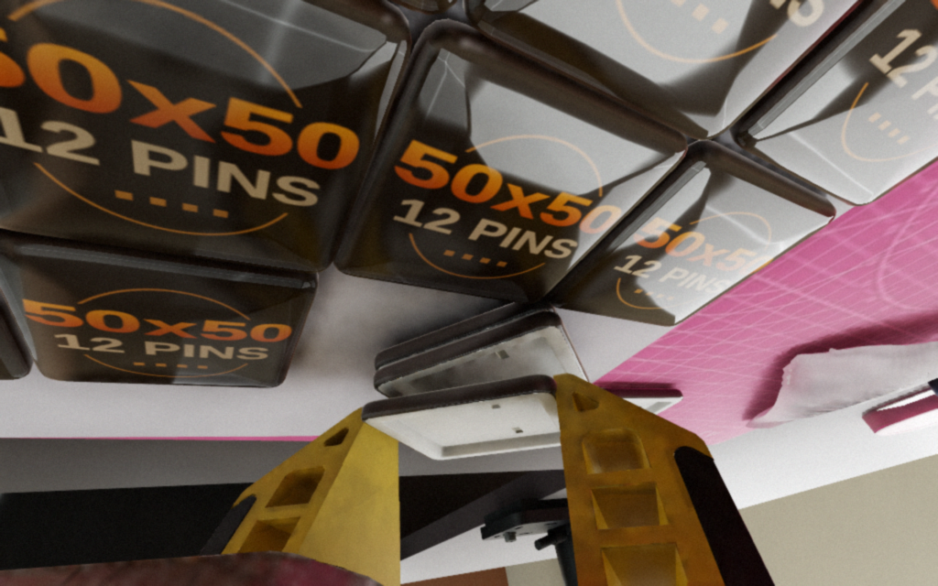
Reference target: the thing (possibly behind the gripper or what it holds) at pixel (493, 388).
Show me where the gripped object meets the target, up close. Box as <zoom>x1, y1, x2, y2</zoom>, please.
<zoom>250, 106, 730, 586</zoom>
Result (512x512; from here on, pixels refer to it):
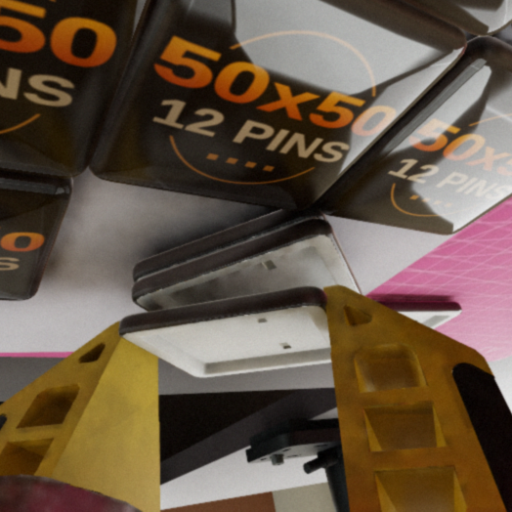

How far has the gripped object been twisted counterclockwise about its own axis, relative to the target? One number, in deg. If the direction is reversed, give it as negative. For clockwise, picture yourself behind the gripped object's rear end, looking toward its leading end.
-2

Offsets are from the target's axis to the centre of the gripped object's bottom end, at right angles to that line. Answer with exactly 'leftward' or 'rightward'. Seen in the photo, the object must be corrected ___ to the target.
rightward

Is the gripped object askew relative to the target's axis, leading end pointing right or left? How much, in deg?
8° right

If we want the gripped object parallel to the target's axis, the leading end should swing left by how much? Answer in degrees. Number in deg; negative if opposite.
8

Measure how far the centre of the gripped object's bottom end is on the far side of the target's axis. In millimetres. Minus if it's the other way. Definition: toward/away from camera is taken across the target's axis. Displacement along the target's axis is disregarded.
5.2

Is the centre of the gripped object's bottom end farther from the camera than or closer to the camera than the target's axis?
farther

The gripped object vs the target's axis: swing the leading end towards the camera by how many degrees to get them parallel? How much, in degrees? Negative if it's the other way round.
-1
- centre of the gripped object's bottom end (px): (245, 325)
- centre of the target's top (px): (259, 301)
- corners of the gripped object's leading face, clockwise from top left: (124, 309), (314, 277), (346, 337), (199, 357)
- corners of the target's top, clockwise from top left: (123, 300), (332, 228), (366, 302), (210, 350)
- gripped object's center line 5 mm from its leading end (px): (246, 343)
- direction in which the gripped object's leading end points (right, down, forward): [-0.03, -0.84, 0.55]
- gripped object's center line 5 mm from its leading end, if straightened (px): (249, 343)
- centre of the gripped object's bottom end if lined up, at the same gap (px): (262, 314)
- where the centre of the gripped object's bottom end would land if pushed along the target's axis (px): (243, 312)
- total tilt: 8°
